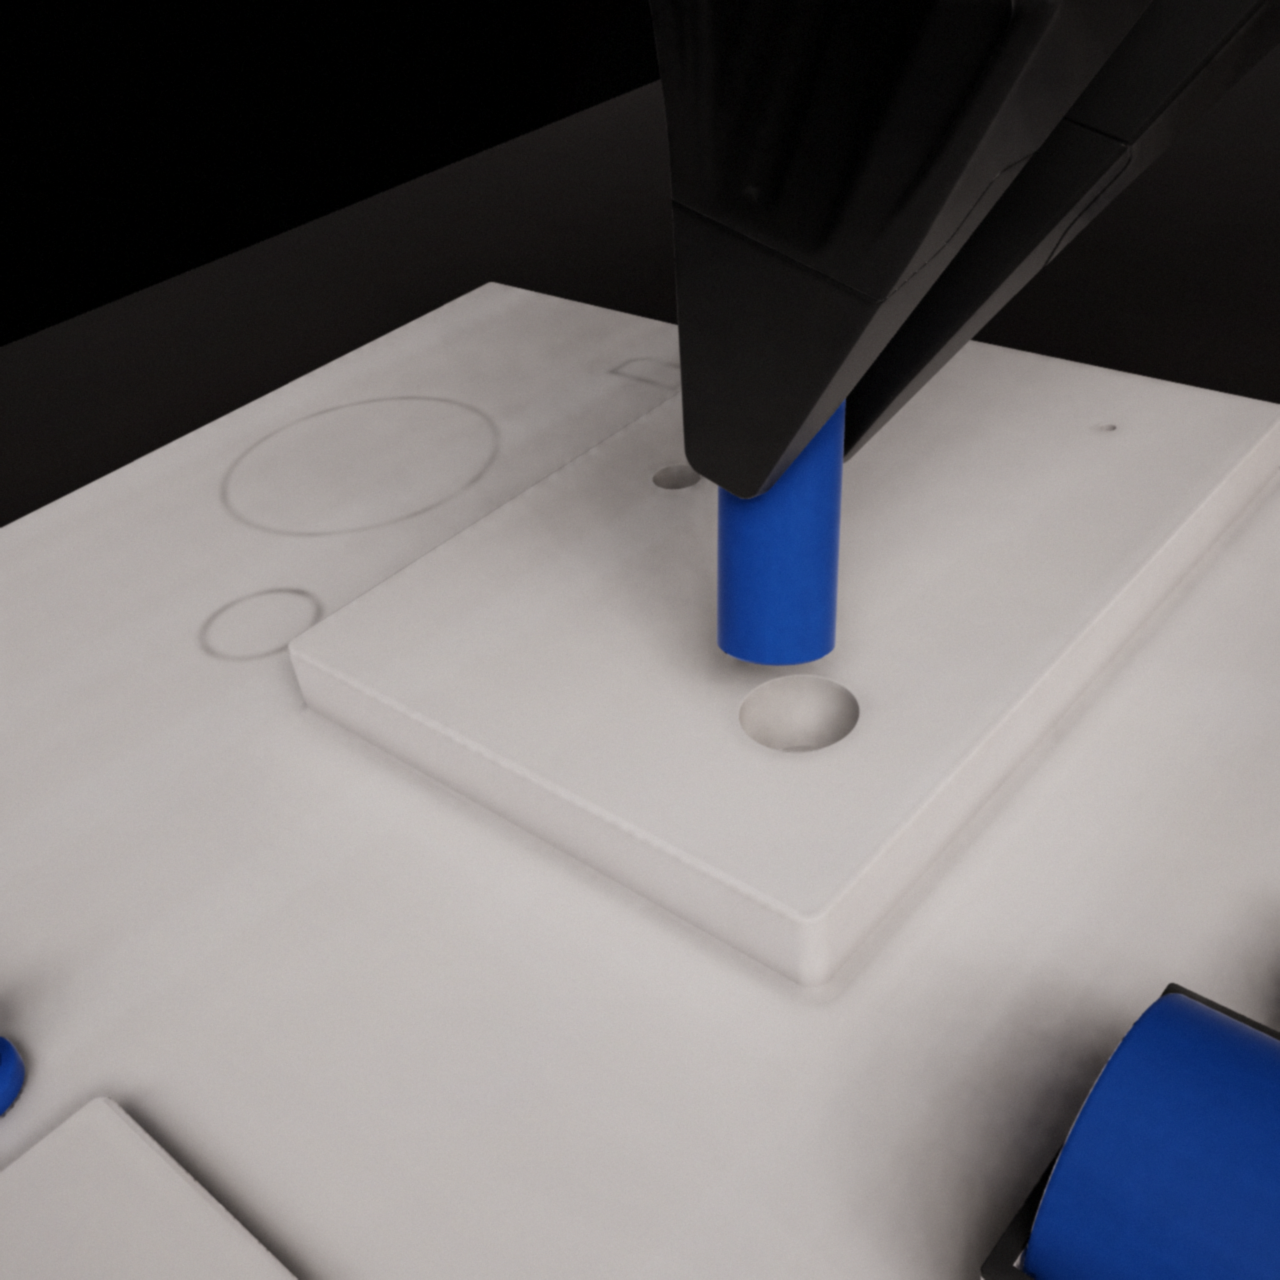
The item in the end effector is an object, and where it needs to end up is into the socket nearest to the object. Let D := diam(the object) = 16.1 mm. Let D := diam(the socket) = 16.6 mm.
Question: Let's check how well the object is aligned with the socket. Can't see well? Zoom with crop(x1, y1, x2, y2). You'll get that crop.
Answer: crop(570, 390, 960, 780)
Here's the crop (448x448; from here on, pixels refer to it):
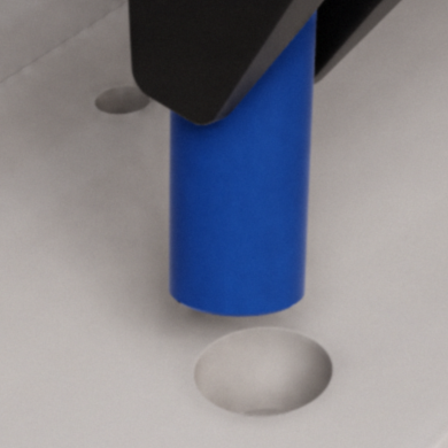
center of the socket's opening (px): (262, 369)
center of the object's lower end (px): (236, 292)
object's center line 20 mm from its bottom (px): (240, 129)
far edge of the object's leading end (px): (233, 269)
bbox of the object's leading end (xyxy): [168, 269, 304, 318]
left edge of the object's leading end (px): (168, 291)
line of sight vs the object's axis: 69°
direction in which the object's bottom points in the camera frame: [0.01, 0.94, 0.35]
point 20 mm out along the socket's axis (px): (254, 235)
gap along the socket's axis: 12.1 mm
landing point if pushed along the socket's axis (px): (242, 371)
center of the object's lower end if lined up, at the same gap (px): (257, 290)
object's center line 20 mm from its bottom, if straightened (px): (225, 149)

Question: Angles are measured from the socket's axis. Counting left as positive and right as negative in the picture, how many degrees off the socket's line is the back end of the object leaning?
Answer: -5°

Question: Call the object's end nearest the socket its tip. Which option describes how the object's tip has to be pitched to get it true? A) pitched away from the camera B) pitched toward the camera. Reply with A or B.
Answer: A
